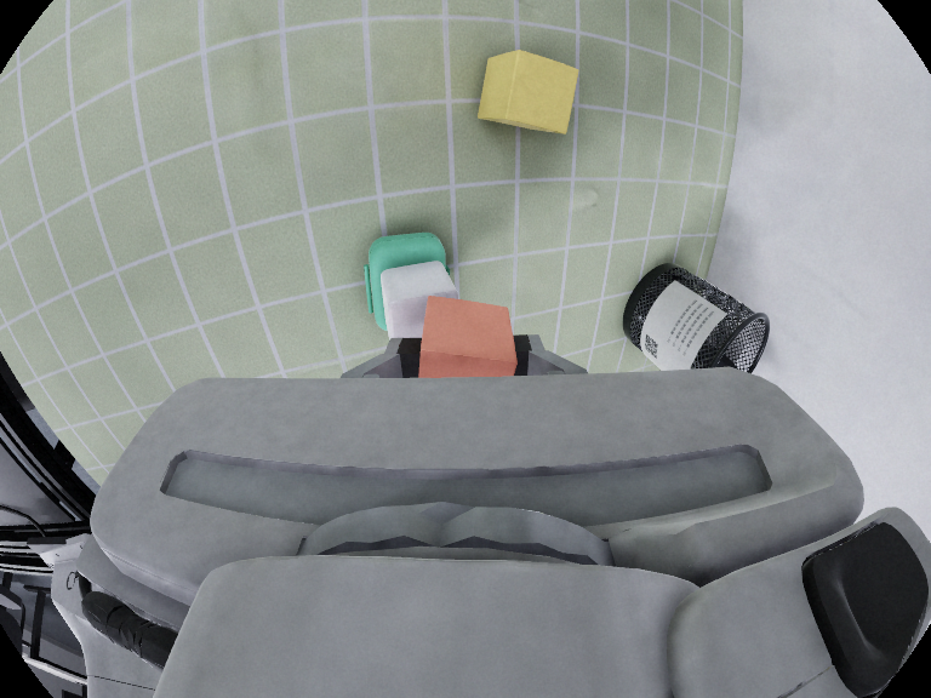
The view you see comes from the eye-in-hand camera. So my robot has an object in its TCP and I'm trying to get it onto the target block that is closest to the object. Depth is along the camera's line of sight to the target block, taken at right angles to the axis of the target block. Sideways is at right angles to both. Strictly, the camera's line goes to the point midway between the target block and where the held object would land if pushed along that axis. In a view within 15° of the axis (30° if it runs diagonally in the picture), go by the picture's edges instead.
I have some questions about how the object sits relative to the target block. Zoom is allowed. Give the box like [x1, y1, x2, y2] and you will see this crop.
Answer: [360, 190, 610, 440]
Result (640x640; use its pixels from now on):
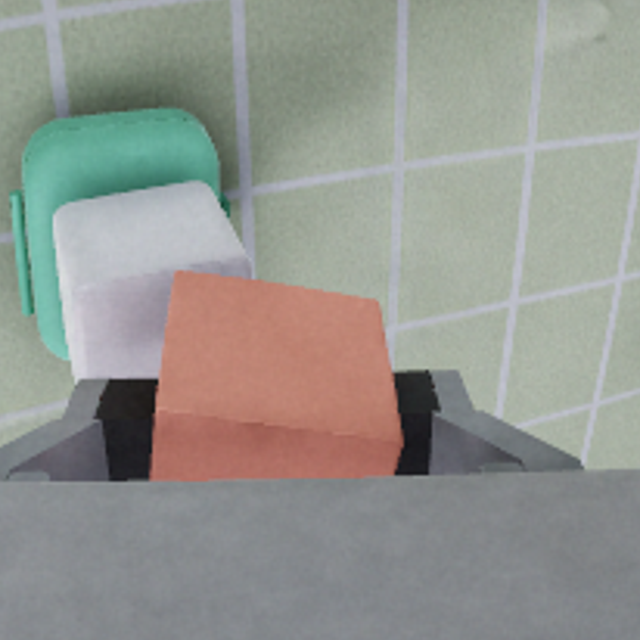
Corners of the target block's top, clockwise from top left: [65, 287], [253, 252], [256, 402], [88, 439]
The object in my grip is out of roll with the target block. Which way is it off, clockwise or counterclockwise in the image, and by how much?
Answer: Clockwise, by 7.7°.
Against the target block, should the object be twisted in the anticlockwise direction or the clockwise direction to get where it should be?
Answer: anticlockwise
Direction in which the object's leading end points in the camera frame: [0.02, -0.66, 0.75]
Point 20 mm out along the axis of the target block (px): [198, 411]
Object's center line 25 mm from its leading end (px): [260, 466]
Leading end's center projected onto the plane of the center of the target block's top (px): [244, 334]
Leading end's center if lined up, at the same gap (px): [183, 380]
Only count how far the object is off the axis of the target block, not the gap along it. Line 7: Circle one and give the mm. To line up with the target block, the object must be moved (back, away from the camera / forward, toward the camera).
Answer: Forward, toward the camera, 5.7 mm
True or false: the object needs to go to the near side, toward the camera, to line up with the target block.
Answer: True
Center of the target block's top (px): [167, 348]
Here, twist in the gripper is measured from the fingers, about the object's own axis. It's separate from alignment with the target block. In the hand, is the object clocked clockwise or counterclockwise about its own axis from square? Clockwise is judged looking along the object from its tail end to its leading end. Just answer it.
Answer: Clockwise
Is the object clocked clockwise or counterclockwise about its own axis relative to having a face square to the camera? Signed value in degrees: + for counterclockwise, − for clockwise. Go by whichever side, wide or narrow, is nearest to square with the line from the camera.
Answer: -6.2
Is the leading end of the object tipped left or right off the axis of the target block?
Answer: Right
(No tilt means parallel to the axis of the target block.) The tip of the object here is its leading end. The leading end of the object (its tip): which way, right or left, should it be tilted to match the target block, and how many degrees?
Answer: Left, 21.4°
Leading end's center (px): [264, 364]
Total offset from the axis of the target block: 14.7 mm
